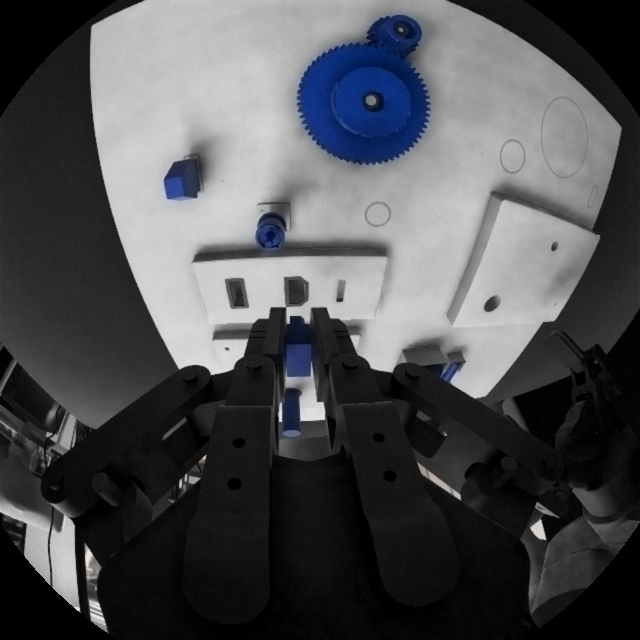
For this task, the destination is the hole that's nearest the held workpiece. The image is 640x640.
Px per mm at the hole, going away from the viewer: 1.3
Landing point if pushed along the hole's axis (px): (295, 297)
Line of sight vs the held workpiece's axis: 37 degrees
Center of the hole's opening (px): (296, 292)
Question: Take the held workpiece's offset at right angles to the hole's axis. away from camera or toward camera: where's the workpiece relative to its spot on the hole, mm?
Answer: away from camera, 3.8 mm
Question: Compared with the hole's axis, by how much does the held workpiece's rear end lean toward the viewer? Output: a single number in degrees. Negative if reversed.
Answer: 8
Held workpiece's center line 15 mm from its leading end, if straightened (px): (297, 349)
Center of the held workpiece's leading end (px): (296, 328)
